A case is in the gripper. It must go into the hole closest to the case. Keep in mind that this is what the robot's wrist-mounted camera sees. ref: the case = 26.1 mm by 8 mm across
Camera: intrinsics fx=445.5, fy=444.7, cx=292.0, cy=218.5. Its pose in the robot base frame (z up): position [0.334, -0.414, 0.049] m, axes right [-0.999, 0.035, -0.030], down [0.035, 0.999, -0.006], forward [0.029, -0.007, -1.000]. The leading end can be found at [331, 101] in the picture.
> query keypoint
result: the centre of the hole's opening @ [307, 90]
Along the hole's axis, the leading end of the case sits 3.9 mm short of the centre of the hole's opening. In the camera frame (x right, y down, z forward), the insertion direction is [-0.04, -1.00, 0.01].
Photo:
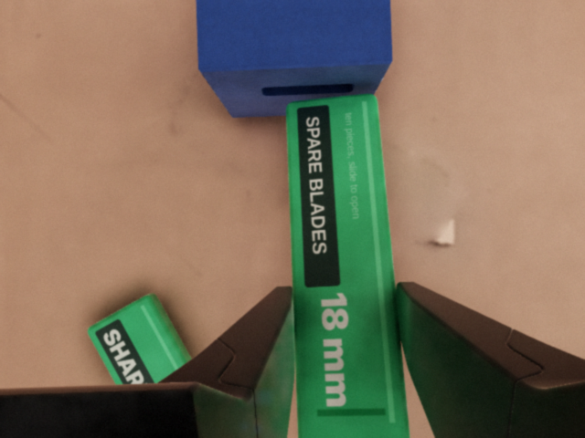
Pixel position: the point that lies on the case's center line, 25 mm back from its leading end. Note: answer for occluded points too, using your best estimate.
[336, 182]

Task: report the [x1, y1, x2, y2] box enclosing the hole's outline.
[260, 83, 355, 96]

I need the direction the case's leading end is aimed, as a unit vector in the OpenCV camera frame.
[-0.04, -0.96, 0.26]

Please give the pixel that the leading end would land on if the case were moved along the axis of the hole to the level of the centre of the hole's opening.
[330, 88]

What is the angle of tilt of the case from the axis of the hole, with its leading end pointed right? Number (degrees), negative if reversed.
-1

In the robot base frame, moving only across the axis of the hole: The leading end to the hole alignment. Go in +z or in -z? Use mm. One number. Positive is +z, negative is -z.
-1

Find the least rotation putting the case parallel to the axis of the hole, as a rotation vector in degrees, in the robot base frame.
[-15, 0, -1]

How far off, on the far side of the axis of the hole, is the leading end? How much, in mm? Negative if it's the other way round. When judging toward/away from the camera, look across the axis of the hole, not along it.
0

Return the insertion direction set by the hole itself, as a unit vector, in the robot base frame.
[0.00, -1.00, 0.00]

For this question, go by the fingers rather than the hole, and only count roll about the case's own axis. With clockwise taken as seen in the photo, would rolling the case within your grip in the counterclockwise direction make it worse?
Yes

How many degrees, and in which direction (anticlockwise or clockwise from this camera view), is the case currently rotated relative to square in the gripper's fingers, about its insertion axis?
6°, anticlockwise

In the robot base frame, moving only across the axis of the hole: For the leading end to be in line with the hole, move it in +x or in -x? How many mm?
7 mm +x

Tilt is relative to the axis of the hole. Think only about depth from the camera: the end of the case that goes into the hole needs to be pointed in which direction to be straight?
Toward the camera

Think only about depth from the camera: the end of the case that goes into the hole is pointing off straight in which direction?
Away from the camera

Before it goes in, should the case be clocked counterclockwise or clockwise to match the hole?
clockwise

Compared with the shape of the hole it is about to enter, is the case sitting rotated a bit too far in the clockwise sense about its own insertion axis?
No

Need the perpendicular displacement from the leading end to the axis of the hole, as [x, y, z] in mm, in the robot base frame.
[6.6, 0.0, -0.7]

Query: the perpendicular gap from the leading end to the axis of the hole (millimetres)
7
